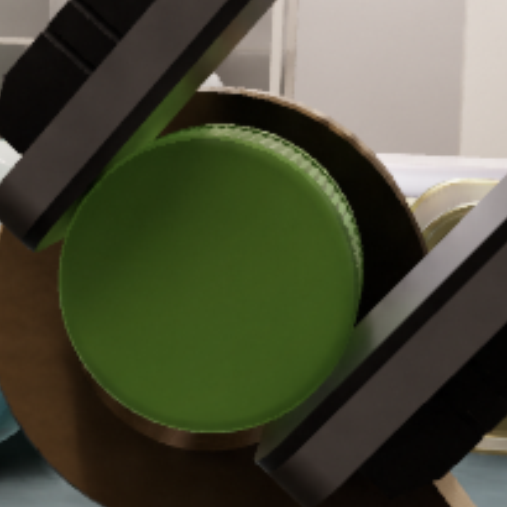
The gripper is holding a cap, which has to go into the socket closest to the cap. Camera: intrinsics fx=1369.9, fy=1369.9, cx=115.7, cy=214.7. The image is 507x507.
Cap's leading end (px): [220, 264]
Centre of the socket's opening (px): [204, 315]
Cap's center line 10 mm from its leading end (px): [210, 278]
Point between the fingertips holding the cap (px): [199, 294]
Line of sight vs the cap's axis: 10°
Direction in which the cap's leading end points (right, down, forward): [0.17, -0.10, 0.98]
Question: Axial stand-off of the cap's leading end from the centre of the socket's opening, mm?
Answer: Unclear when looking along the axis: roughly 0 to 14 mm. A look from the side would settle it.
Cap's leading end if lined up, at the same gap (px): [198, 324]
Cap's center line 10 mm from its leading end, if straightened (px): [210, 276]
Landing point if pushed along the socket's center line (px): [225, 258]
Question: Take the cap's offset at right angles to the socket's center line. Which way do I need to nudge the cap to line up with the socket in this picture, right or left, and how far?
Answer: Left, 2.3 mm
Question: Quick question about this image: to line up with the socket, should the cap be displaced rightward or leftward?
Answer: It should be displaced leftward.
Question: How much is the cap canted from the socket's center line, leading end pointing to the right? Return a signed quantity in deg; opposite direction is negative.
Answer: 0
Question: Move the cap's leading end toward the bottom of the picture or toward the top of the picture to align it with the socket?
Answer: Down
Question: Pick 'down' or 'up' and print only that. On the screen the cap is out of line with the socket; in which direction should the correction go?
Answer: down
